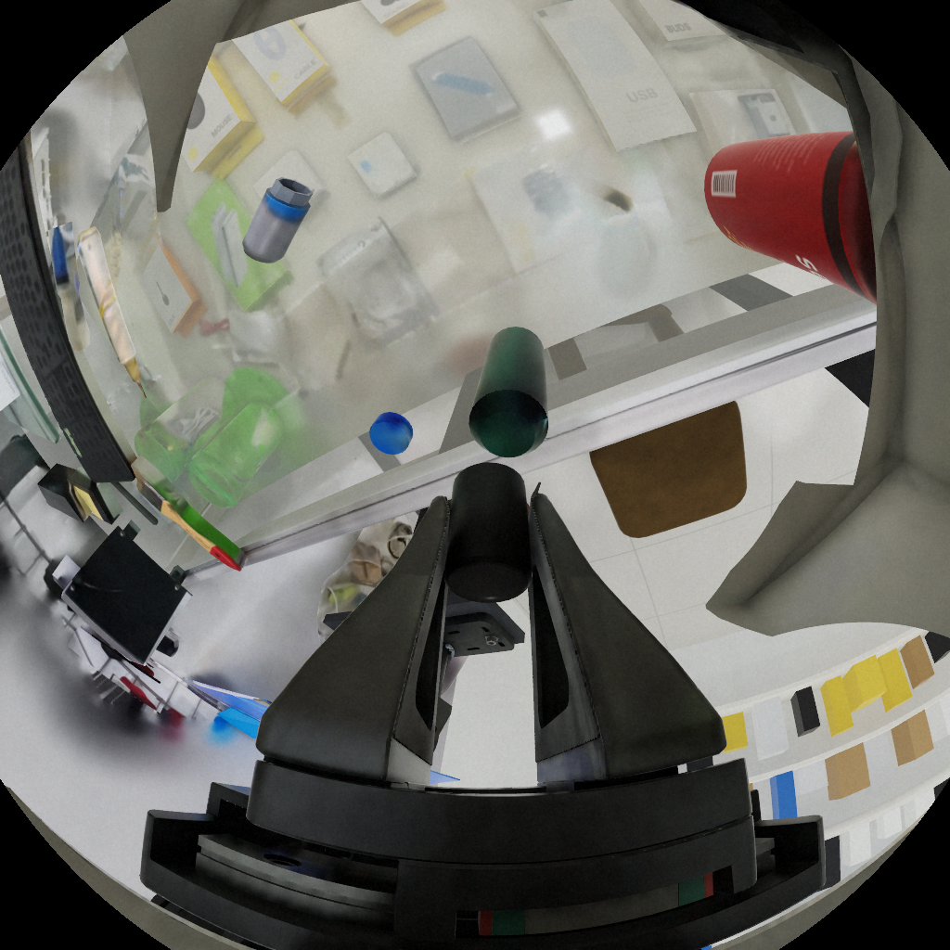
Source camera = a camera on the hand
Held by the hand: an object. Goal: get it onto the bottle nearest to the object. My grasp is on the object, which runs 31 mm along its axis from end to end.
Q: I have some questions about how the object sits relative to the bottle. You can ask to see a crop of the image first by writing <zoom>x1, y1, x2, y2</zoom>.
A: <zoom>350, 320, 640, 610</zoom>
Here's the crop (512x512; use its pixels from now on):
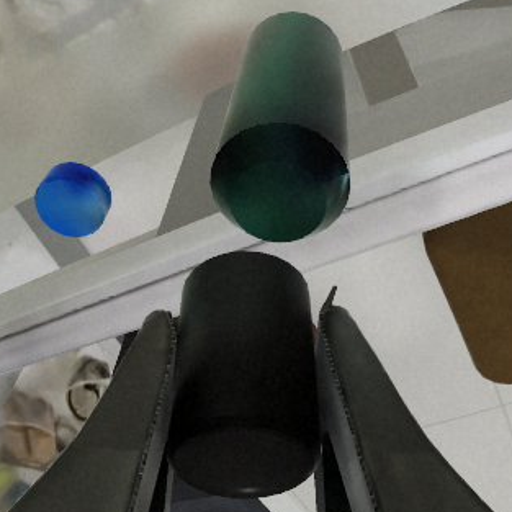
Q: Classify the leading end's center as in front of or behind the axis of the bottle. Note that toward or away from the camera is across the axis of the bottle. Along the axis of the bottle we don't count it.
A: Behind
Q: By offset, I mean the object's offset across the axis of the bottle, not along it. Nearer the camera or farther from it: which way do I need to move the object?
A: Nearer the camera.
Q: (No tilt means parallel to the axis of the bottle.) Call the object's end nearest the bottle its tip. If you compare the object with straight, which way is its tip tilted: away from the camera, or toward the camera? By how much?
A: Toward the camera, 3 degrees
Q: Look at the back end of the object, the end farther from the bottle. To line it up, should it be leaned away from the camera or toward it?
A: Toward it
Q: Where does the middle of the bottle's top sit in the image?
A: [277, 203]
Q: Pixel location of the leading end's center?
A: [245, 298]
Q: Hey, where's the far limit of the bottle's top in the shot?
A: [271, 245]
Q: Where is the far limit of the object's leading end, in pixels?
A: [240, 341]
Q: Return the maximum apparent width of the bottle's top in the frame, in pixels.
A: 105 px
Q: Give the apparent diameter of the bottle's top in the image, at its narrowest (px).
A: 86 px
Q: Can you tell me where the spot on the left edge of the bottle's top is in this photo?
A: [225, 196]
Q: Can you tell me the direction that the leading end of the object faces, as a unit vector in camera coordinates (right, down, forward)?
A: [0.03, -0.68, 0.73]
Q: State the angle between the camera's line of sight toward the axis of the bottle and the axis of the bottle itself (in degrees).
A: 34 deg
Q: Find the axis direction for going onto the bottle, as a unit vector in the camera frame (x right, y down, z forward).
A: [0.13, -0.64, 0.76]
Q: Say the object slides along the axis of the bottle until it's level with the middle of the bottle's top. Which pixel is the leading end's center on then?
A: [260, 204]
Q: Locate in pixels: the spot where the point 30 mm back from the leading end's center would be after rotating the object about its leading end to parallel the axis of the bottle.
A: [222, 448]
